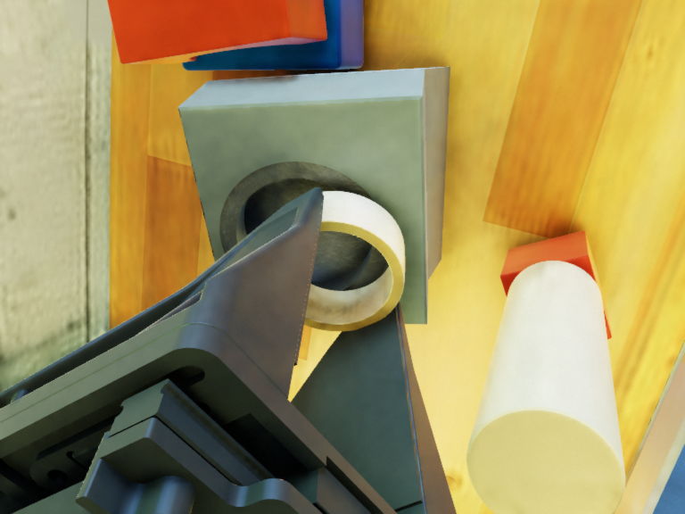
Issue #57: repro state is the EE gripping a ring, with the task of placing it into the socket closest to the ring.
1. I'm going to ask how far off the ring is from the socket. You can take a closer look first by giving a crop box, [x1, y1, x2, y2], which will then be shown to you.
[180, 70, 520, 410]
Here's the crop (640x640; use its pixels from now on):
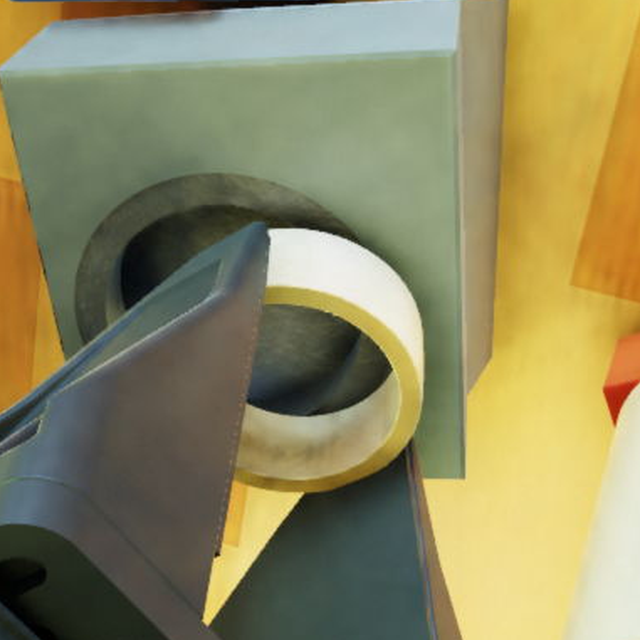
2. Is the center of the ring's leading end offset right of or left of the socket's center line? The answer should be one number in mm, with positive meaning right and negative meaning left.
10
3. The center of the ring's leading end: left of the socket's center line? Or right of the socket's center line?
Right
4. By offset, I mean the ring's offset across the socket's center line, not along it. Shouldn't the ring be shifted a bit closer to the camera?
No
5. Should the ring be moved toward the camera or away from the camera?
away from the camera
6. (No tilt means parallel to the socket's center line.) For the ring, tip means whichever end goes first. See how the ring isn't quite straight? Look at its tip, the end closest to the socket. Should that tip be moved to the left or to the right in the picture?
Right
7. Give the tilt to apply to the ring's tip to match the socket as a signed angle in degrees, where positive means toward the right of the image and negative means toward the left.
+4°
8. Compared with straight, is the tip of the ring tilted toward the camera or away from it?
The tip is tilted 4° toward the camera.
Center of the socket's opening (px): (231, 323)
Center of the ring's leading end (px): (296, 336)
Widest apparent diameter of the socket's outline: 260 px
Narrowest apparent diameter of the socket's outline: 217 px
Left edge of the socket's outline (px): (107, 283)
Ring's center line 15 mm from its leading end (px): (287, 396)
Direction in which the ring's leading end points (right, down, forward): [0.08, -0.60, 0.79]
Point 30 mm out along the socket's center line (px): (190, 433)
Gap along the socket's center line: 3 mm
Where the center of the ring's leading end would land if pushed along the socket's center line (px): (298, 326)
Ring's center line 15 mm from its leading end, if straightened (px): (281, 389)
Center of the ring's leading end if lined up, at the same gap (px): (228, 333)
